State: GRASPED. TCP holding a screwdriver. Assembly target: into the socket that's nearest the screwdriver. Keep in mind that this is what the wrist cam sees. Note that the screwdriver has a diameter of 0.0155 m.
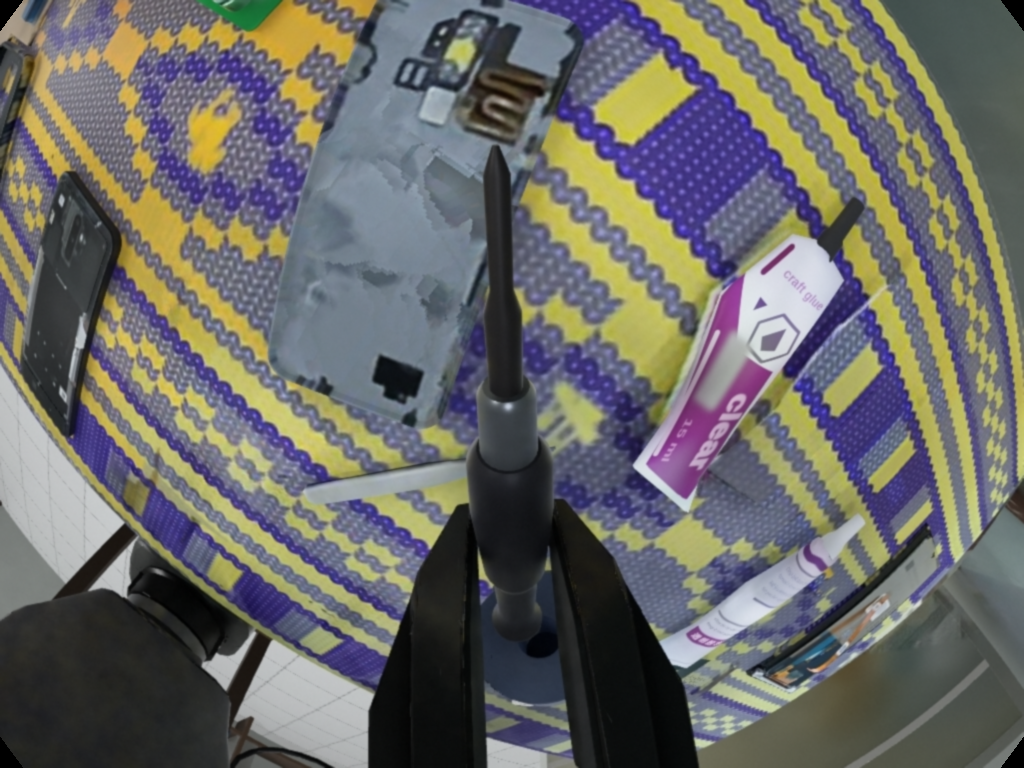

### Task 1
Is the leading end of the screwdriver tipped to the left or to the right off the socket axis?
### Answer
left
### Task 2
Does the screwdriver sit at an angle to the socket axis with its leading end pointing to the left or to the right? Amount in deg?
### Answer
left, 6°
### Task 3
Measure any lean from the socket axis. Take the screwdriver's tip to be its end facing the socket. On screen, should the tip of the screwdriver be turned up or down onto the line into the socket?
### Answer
up
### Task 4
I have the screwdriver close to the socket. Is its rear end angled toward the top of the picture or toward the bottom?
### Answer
Top
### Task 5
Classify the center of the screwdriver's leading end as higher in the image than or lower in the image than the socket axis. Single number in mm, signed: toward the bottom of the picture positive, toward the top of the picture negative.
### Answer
-2.1
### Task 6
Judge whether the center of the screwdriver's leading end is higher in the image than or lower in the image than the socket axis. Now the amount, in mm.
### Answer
higher, 2.1 mm
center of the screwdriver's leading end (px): (517,619)
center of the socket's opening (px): (539,636)
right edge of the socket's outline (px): (562,635)
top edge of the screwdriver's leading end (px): (517,597)
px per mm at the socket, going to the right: 2.8
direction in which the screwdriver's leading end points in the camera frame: [0.02, 0.72, 0.69]
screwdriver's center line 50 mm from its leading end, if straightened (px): (488,568)
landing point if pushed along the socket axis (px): (524,631)
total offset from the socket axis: 5.7 mm
